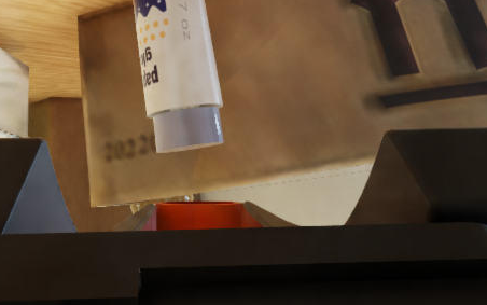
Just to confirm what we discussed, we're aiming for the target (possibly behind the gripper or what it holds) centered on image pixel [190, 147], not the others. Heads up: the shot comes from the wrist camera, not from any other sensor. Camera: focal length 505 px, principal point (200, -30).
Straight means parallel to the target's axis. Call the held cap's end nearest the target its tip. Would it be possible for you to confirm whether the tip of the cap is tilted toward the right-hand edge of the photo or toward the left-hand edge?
It is tilted toward the right-hand edge.
